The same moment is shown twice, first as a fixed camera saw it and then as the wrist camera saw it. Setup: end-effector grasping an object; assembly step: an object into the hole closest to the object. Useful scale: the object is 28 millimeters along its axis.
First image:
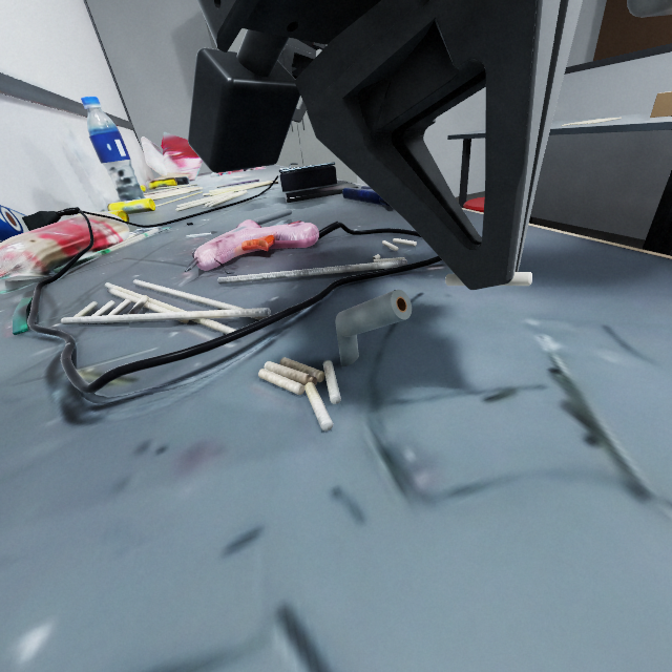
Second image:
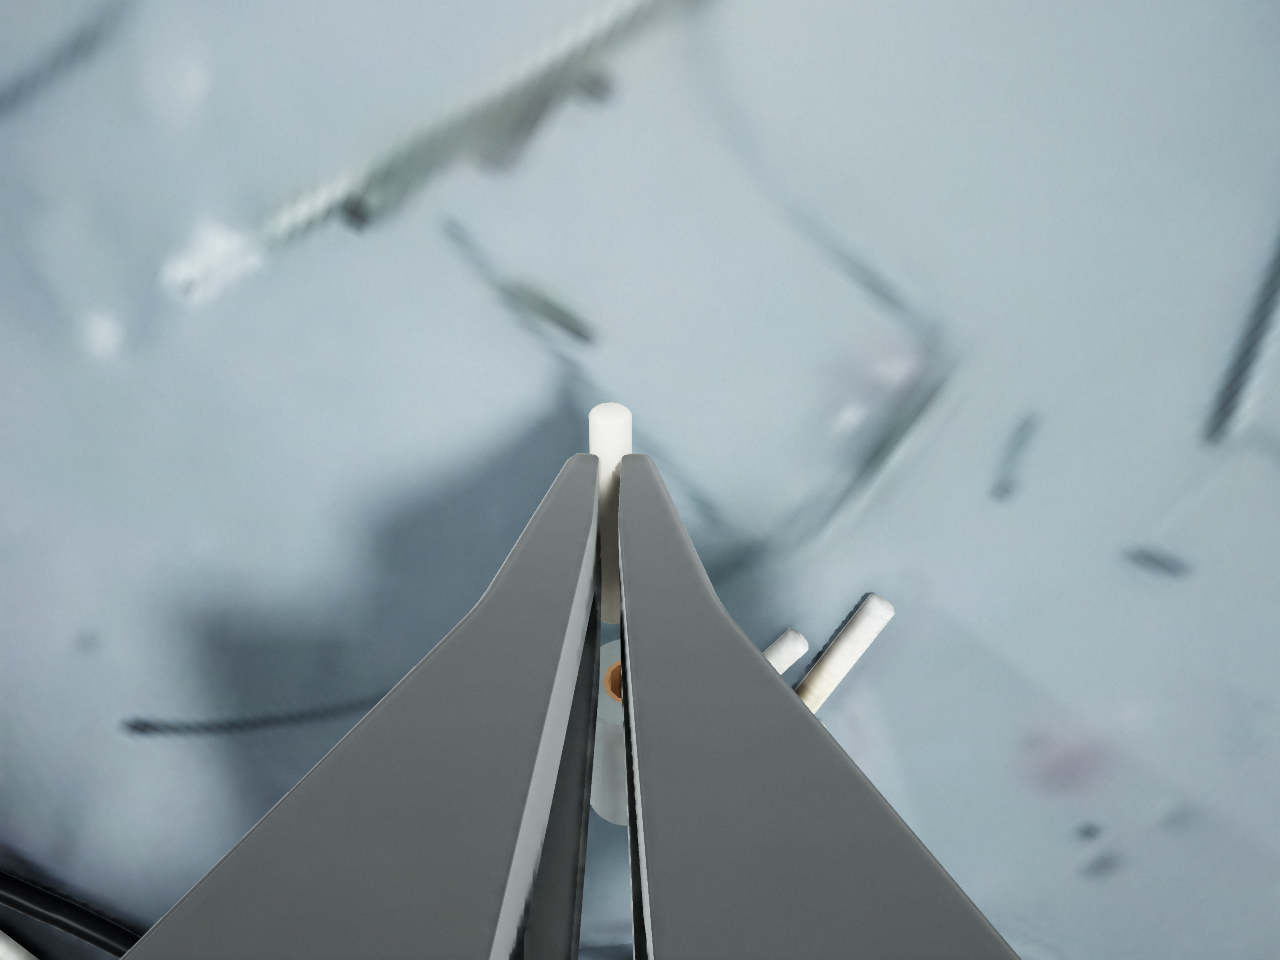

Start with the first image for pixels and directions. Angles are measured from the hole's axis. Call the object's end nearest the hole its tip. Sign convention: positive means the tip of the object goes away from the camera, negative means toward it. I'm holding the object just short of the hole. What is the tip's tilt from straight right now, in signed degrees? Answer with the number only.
-5

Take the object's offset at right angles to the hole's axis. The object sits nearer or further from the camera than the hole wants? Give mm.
Further, 1.5 mm.

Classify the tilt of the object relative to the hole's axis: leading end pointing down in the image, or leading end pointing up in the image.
up

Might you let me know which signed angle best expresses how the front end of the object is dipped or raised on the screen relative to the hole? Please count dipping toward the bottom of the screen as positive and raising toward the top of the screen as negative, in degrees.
-19°
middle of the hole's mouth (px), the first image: (401, 304)
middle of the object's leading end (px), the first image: (447, 279)
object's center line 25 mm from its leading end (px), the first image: (520, 278)
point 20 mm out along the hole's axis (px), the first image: (441, 290)
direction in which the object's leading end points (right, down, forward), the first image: [-0.75, -0.10, 0.66]
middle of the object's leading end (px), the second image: (613, 614)
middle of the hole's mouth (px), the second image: (628, 681)
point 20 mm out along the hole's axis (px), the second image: (630, 606)
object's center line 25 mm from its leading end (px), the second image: (610, 435)
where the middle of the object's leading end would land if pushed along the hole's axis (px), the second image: (613, 699)
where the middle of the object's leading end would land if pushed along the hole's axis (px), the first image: (401, 296)

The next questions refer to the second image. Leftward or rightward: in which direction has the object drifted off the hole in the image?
Leftward

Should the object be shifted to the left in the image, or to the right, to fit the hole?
It should be shifted to the right.
